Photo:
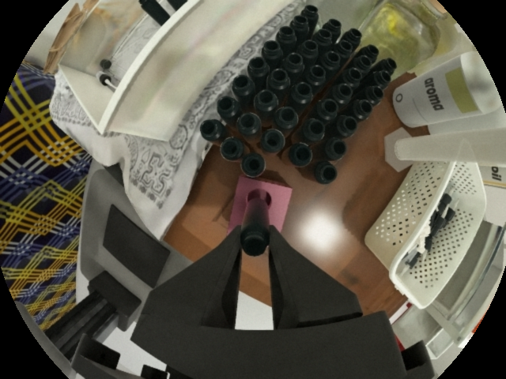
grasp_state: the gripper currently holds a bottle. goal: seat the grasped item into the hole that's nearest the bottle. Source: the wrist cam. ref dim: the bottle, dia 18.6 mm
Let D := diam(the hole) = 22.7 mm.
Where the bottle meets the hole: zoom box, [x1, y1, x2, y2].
[210, 180, 310, 280]
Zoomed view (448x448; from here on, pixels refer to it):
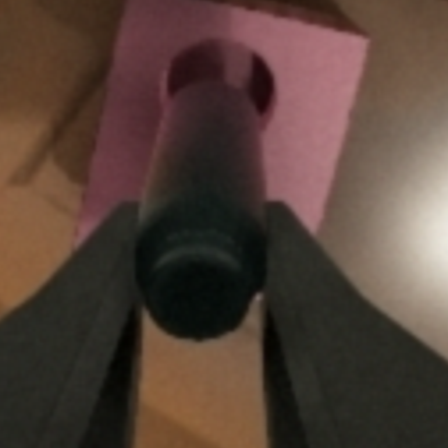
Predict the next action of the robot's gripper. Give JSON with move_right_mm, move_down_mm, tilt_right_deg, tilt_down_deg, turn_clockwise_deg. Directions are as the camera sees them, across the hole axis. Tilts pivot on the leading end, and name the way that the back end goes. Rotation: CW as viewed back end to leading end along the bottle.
{"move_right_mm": 1.2, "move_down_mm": -4.8, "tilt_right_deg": -1, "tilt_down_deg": -6, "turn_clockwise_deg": 0}
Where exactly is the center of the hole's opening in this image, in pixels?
[218, 95]
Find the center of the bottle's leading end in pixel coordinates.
[210, 125]
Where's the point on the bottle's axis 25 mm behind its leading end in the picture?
[207, 176]
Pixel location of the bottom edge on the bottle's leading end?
[210, 171]
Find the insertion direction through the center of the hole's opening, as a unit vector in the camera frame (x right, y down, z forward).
[0.06, -0.13, 0.99]
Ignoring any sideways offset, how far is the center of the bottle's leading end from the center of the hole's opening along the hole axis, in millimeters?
Hard to tell from nearly end-on: probably 0 to 9 mm. A side view would settle it.
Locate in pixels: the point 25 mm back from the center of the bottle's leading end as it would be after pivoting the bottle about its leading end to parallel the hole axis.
[204, 162]
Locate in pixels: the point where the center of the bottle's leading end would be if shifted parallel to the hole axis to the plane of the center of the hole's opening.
[212, 119]
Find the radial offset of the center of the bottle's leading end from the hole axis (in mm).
4.9
